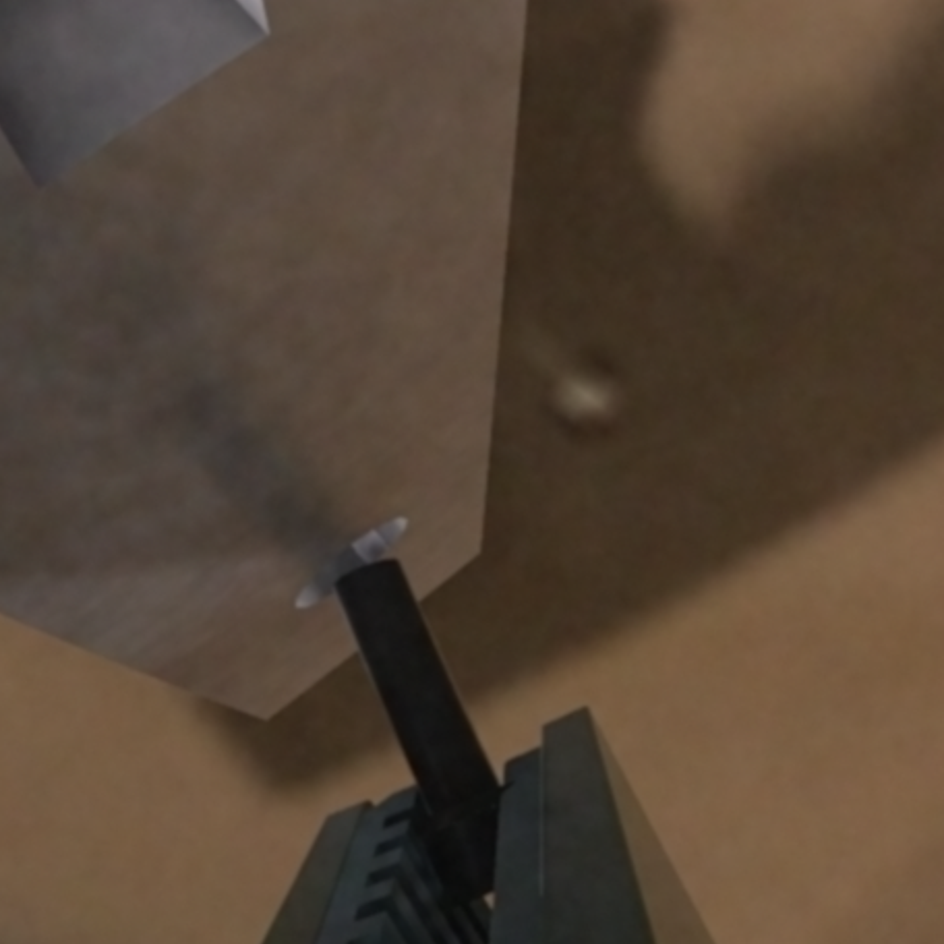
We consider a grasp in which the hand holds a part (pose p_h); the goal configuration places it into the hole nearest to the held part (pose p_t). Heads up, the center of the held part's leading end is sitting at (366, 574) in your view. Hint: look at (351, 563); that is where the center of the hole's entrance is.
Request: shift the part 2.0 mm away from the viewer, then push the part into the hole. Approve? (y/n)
No. Tilt the part's tail end 16° to the right and 4° away from the viewer, pivoting on its leading end. Then make that move, and push it straight in.
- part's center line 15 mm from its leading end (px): (454, 775)
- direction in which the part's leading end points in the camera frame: [-0.40, -0.79, 0.46]
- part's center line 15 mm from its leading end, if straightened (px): (509, 742)
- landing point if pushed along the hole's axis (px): (351, 556)
